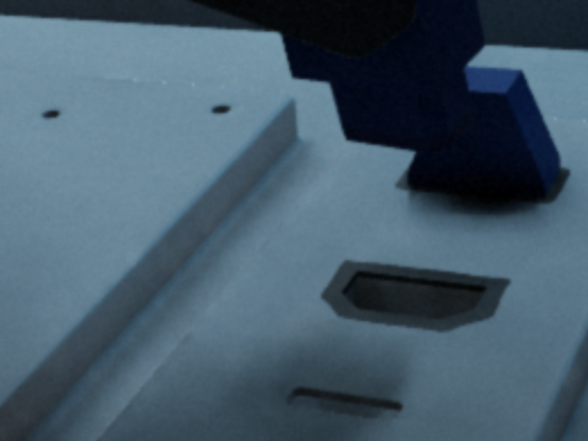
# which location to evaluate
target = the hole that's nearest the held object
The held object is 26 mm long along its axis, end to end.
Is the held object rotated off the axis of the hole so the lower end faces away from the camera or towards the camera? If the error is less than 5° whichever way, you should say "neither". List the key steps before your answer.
Lower end at (403, 130)
10 mm back along its center line: (389, 62)
If it were straight, that would be at (400, 56)
The difference has a component of 3.7 px towards the camera
At about 2.96 px/mm, that's 3.7 / 2.96 = 1.2 mm
Its top leans asin(1.2 / 10) = 7° that way, so its lower end points away from the camera
Final answer: away
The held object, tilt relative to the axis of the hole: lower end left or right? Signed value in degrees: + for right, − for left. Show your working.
Lower end at (403, 130)
10 mm back along its center line: (389, 62)
If it were straight, that would be at (400, 56)
The difference has a component of 11.7 px left
At about 8.14 px/mm, that's 11.7 / 8.14 = 1.4 mm
Its top leans asin(1.4 / 10) = 8° that way, so its lower end points right
Final answer: 8
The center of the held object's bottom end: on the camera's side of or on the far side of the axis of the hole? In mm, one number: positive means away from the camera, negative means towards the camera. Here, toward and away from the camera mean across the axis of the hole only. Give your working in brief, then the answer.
Lower end at (403, 130), hole at (410, 295)
Gap along the axis ≈ 24.1 mm
Pushed straight in, it lands at (411, 295)
Its miss has a component of 0.5 px away from the camera
Scale that way ≈ 3.67 px/mm
Offset = 0.5 / 3.67 = 0.1 mm
Final answer: 0.1
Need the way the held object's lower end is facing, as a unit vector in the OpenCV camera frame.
[0.25, 0.79, 0.56]
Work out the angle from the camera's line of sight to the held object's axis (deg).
59
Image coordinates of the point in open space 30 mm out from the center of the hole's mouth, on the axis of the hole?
(401, 87)
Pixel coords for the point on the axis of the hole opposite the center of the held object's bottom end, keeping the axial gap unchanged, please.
(403, 130)
